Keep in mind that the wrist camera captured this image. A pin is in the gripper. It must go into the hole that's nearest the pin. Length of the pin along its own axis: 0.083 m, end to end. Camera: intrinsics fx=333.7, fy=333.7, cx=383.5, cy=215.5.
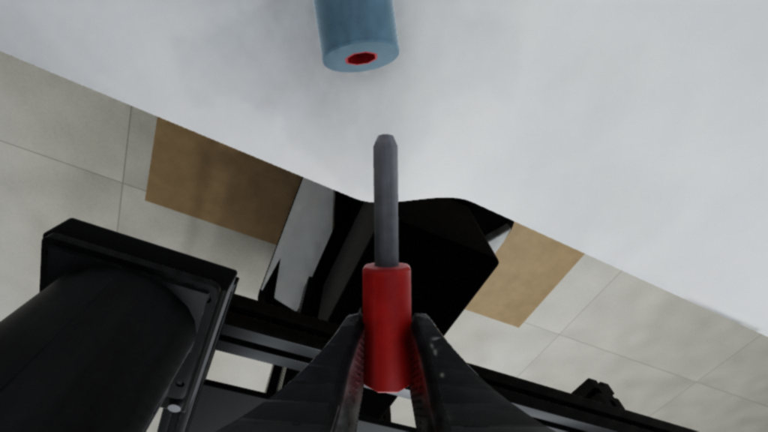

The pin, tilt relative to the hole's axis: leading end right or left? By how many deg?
Right, 8°
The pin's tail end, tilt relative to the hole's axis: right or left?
Left
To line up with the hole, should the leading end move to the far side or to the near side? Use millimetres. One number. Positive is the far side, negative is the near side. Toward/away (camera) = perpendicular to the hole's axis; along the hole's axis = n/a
-0.1
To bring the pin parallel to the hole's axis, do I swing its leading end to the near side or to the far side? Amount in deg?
Near side, 4°
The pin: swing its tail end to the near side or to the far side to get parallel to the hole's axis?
Far side
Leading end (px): (385, 135)
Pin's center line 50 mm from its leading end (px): (386, 284)
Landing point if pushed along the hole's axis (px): (374, 56)
